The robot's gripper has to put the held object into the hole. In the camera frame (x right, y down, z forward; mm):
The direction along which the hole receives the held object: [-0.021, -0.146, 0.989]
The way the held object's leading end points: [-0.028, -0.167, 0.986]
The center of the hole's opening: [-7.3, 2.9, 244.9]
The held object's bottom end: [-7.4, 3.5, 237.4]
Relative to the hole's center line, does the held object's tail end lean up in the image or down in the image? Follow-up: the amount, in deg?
Down, 1.2°
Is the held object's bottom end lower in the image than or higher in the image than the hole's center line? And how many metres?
Higher, 0.0004 m
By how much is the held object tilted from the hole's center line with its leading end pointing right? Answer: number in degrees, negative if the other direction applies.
-0.4
